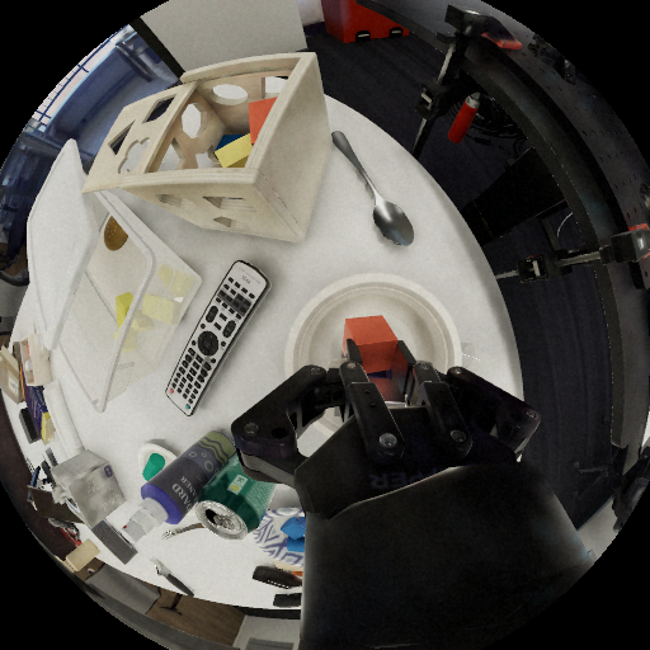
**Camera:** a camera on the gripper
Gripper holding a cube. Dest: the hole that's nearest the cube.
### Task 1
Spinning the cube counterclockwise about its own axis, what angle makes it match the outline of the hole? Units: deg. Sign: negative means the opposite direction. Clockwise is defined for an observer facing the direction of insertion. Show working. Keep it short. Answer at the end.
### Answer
Across its leading end, its midline runs from (346, 361) to (382, 356)
Matched to the hole, that would run from (346, 357) to (384, 360)
So it's rolled about 20° counterclockwise
=> -20

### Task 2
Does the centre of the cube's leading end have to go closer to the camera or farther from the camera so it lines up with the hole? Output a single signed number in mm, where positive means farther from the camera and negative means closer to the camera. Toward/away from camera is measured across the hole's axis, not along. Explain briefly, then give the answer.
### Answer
Leading end at (365, 359), hole at (370, 362)
Gap along the axis ≈ 4.6 mm
Pushed straight in, it lands at (364, 363)
Its miss has a component of 2.2 px closer to the camera
Scale that way ≈ 0.86 px/mm
Offset = 2.2 / 0.86 = 2.6 mm
=> 2.6

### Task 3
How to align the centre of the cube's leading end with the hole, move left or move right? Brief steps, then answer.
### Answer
Leading end at (365, 359), hole at (370, 362)
Gap along the axis ≈ 4.6 mm
Pushed straight in, it lands at (364, 363)
Its miss has a component of 5.3 px left
Scale that way ≈ 1.28 px/mm
Offset = 5.3 / 1.28 = 4.1 mm
=> Right

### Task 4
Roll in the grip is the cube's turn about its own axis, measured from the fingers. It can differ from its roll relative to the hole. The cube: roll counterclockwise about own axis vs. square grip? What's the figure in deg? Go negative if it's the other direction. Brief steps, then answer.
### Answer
Across its leading end, its midline runs from (346, 361) to (382, 356)
Square in the fingers, that would run from (346, 358) to (383, 359)
So it's rolled about 13° counterclockwise
=> 13

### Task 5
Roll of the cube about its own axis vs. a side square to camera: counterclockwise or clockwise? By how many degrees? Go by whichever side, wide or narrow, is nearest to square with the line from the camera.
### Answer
Counterclockwise, 26 degrees
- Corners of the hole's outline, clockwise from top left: (351, 348), (388, 351), (390, 377), (349, 374)
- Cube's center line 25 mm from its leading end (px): (369, 333)
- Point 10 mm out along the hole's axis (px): (371, 352)
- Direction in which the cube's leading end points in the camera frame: [-0.02, 0.81, 0.59]
